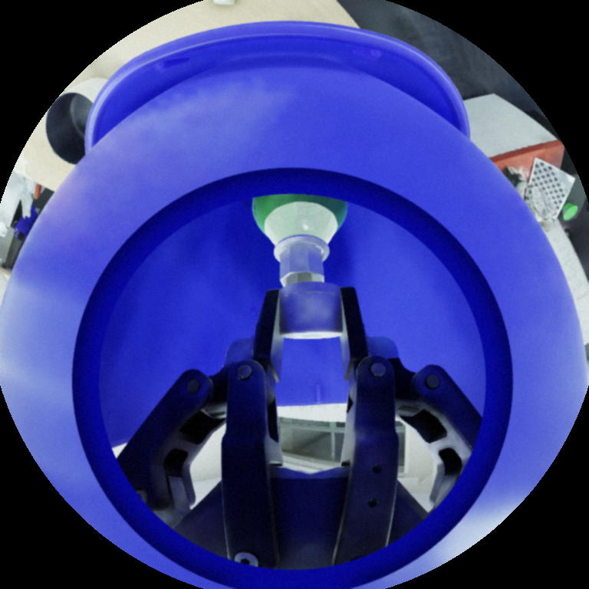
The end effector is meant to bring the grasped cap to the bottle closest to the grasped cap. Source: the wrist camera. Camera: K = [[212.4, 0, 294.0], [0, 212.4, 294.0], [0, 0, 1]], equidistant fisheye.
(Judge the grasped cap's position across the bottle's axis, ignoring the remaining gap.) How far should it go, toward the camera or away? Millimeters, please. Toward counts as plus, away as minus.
-11 mm

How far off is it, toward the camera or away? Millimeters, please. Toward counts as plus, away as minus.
+11 mm

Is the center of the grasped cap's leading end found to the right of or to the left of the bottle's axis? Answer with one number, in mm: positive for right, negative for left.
4

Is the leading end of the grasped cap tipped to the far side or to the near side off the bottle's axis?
Near side

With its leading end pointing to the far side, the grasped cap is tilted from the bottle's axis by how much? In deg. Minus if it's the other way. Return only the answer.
-6.1

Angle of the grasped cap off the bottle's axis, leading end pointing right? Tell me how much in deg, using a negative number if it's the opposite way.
0.7

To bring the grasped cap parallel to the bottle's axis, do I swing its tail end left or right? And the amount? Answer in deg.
Right, 0.7°
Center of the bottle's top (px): (302, 281)
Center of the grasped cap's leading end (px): (310, 291)
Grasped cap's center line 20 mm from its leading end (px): (311, 334)
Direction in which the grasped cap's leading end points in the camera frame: [-0.01, -0.95, 0.30]
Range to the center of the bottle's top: 11.4 cm
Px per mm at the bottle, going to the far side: 0.8
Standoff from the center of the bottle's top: 11 mm
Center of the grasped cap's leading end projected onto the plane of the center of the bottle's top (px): (309, 271)
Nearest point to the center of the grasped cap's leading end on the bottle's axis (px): (303, 300)
